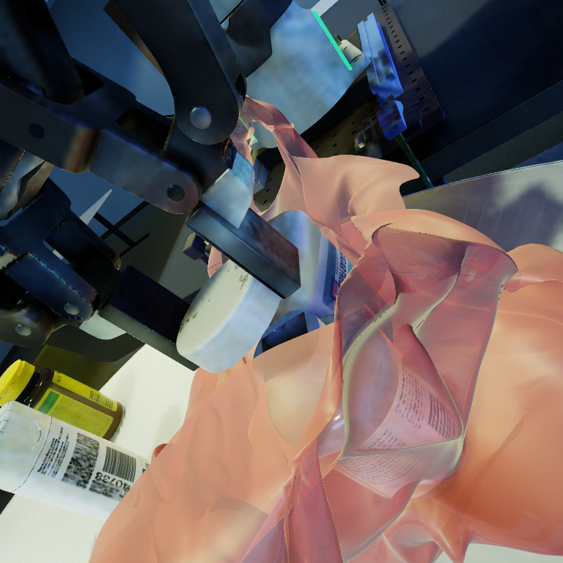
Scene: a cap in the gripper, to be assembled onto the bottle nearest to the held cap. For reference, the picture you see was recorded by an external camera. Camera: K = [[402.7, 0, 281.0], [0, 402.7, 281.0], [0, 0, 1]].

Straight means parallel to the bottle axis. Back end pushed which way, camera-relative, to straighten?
Toward the camera.
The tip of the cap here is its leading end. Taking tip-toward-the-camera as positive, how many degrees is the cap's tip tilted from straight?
6.9 degrees
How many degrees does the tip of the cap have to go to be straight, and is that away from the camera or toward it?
6.9°, away from the camera
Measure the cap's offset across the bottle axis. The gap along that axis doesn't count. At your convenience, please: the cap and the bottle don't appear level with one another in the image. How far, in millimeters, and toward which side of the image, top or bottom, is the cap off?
Toward the bottom, 1.5 mm
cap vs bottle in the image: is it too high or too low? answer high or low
low
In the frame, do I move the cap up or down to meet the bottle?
up
